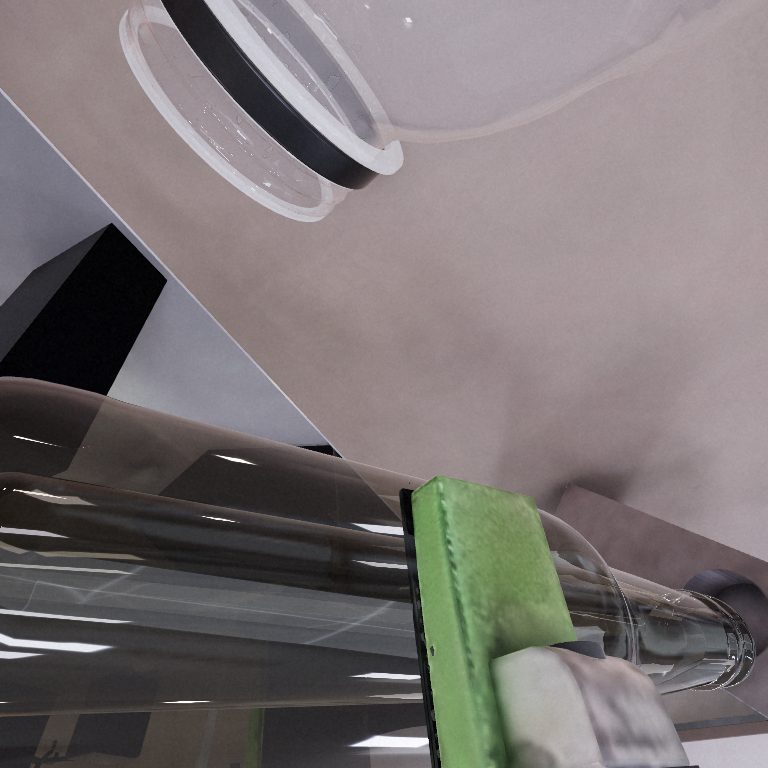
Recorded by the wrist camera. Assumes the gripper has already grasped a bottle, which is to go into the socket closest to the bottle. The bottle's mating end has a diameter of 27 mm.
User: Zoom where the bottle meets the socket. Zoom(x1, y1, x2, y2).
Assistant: zoom(478, 478, 768, 768)
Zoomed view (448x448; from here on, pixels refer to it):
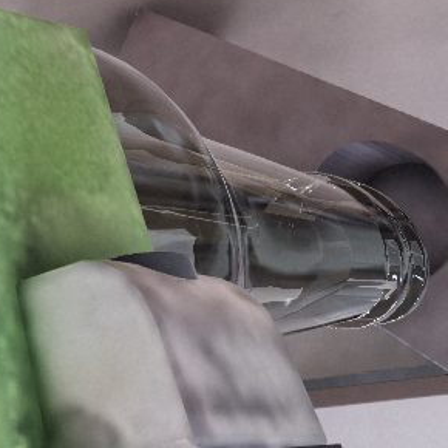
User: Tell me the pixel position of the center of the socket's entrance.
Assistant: (378, 209)
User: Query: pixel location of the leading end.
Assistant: (358, 249)
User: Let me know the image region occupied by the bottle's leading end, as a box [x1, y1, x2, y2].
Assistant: [293, 181, 432, 323]
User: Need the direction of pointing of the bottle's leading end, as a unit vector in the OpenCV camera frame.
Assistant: [0.81, 0.30, 0.50]
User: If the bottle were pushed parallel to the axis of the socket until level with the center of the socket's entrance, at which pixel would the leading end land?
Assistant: (369, 254)
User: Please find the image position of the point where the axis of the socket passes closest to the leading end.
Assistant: (367, 204)
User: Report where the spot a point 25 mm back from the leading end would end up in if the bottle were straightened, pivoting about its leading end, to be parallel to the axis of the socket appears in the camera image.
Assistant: (291, 223)
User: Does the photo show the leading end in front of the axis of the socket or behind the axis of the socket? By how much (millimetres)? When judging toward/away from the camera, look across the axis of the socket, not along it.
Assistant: in front, 0.5 mm
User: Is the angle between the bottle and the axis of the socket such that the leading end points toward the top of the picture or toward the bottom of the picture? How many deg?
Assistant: up, 8 degrees
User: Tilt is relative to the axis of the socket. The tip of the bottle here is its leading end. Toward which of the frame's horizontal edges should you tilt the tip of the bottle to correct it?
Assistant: Toward the bottom edge
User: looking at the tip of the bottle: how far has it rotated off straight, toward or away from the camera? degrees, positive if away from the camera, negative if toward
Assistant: +3°
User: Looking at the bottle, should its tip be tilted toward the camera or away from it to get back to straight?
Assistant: toward
